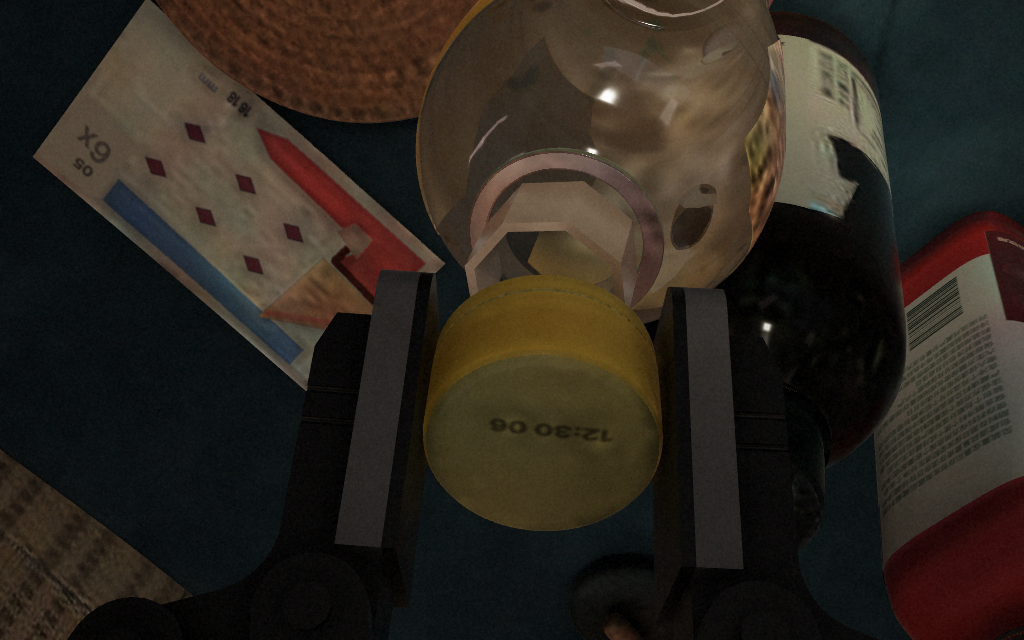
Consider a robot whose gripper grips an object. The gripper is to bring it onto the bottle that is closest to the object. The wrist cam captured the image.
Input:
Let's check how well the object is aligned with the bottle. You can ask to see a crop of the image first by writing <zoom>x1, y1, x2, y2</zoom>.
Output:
<zoom>400, 140, 780, 520</zoom>
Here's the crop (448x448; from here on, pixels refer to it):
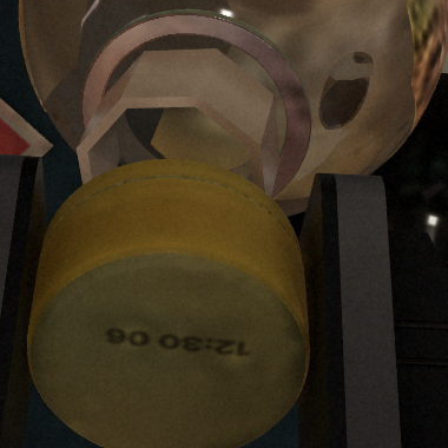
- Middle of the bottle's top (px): (171, 180)
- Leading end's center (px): (170, 266)
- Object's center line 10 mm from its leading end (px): (168, 322)
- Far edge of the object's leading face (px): (137, 360)
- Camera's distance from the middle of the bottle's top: 16.4 cm
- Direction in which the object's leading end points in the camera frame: [0.05, -0.57, 0.82]
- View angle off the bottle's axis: 34 deg
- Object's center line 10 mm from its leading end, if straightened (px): (153, 318)
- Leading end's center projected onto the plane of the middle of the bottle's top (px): (193, 196)

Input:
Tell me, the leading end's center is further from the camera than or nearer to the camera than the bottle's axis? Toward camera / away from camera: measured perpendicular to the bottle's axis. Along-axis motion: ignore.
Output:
Further

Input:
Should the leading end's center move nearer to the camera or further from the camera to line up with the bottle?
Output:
Nearer

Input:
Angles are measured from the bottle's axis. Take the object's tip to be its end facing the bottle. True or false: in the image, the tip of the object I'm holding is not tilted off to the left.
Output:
False

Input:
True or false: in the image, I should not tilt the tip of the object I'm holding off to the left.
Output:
True
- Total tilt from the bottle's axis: 10 deg
